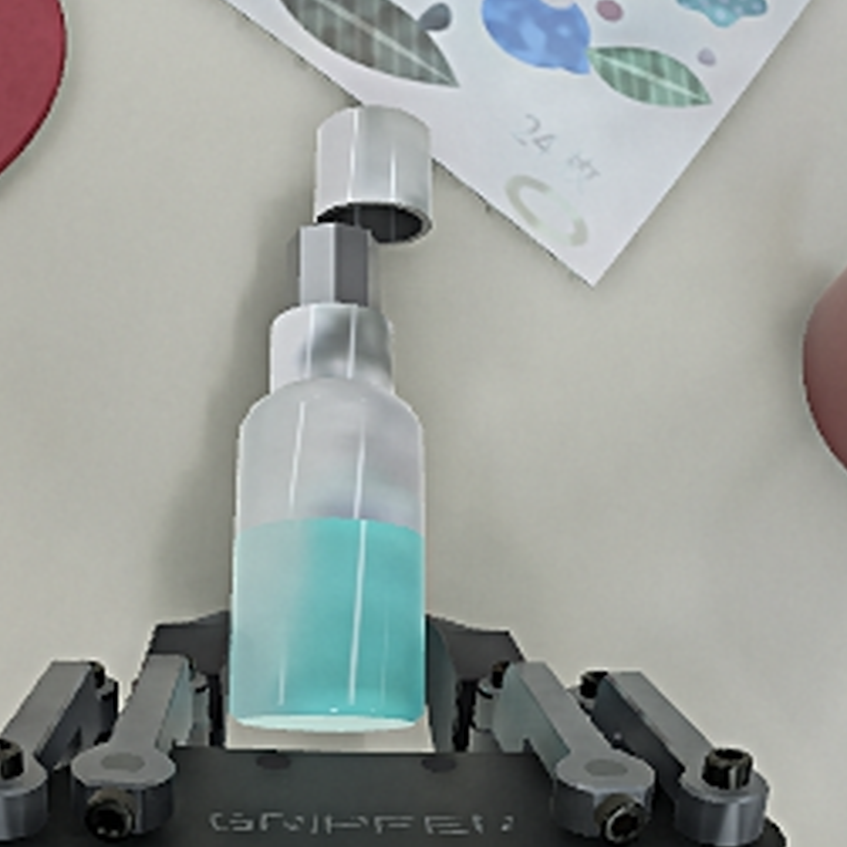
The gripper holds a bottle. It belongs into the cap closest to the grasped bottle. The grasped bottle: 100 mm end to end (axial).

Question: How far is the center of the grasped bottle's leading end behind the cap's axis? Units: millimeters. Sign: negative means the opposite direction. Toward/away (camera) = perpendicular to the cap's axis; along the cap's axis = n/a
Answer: 2.7
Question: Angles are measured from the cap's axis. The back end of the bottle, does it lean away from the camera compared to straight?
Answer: No
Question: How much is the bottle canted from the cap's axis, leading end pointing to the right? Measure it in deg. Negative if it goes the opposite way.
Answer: -1
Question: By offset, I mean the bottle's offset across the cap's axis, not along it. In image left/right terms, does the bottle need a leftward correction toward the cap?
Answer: No
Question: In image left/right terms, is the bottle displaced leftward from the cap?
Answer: Yes
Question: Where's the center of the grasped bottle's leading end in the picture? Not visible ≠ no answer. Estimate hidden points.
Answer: [332, 245]
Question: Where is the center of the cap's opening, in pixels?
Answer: [373, 225]
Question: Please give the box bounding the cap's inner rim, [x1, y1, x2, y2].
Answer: [323, 204, 423, 244]
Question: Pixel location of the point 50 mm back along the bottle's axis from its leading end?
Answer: [331, 469]
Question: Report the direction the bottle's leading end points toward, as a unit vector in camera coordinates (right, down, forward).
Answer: [0.04, -0.91, 0.41]
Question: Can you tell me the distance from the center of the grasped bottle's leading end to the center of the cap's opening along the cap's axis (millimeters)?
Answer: 3.7 mm
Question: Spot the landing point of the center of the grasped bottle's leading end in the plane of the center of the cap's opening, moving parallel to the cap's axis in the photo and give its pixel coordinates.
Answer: [333, 229]
